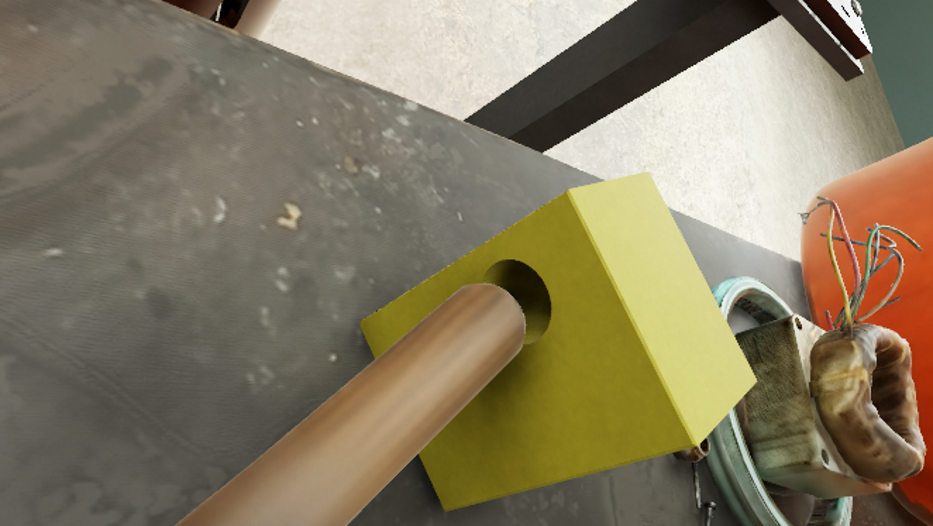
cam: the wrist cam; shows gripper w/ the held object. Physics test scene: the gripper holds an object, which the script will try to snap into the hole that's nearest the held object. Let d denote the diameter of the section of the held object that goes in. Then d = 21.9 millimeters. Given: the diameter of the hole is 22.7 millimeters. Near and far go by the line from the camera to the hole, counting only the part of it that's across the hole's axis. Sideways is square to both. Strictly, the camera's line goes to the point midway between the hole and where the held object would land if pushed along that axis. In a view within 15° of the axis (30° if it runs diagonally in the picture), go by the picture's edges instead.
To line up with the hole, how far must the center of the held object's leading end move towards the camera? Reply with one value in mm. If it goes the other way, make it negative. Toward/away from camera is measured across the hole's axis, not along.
3.3
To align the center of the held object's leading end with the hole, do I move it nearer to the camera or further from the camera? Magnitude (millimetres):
3.3 mm nearer
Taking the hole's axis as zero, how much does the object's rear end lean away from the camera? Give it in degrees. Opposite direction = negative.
8
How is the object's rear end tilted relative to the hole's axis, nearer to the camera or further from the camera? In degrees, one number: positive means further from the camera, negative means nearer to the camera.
8
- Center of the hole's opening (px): (514, 302)
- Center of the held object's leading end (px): (498, 311)
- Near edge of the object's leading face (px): (522, 303)
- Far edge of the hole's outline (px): (484, 315)
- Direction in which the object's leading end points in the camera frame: [0.58, -0.48, 0.66]
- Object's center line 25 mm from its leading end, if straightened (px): (433, 339)
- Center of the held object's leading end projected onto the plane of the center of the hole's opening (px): (506, 308)
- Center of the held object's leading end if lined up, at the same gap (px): (506, 305)
